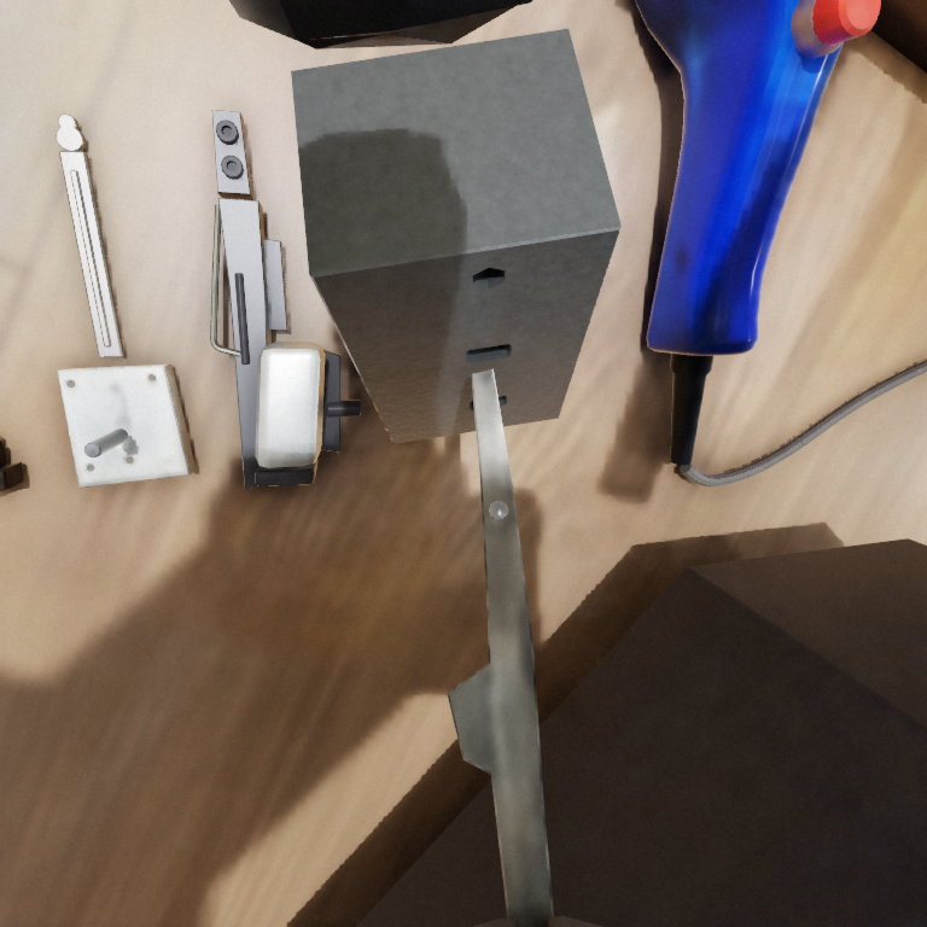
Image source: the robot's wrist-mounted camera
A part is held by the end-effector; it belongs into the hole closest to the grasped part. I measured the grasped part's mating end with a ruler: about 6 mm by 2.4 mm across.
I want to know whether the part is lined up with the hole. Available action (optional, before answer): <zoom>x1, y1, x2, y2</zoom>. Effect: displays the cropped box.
<zoom>380, 340, 560, 520</zoom>
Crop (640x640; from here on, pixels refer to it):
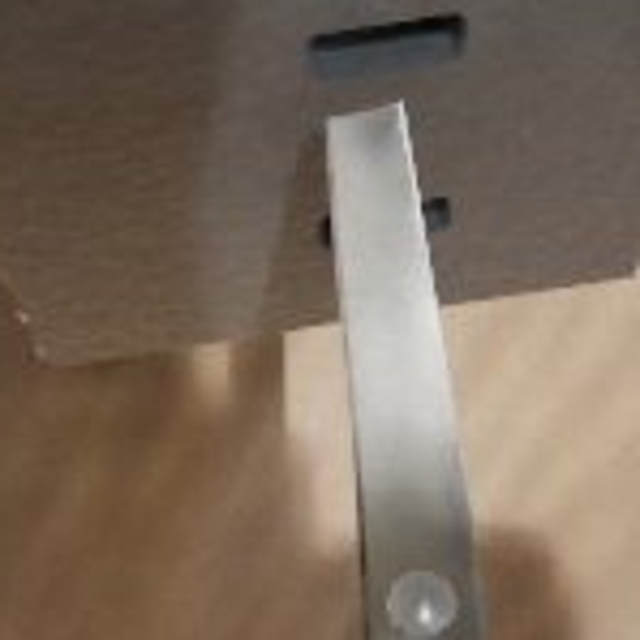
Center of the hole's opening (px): (385, 48)
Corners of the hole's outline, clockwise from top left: (303, 37), (468, 11), (464, 59), (307, 83)
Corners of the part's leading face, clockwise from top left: (323, 106), (403, 97), (404, 118), (326, 126)
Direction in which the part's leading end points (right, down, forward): [-0.07, -0.91, 0.40]
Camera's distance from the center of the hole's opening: 13.4 cm
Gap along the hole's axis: 3.9 mm
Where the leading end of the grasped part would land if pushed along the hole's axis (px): (354, 55)
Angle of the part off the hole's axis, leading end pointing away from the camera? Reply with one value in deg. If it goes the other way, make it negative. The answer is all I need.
8
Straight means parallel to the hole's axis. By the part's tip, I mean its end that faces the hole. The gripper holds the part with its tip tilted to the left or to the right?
The tip is tilted to the right.
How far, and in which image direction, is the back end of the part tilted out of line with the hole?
4° to the left
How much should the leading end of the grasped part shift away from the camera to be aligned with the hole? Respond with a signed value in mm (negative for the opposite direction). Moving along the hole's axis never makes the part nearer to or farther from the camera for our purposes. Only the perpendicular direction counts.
-0.2
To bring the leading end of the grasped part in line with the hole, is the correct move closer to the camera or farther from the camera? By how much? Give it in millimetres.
Closer, 0.2 mm
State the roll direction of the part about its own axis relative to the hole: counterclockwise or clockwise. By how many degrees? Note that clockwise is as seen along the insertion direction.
Counterclockwise, 2 degrees
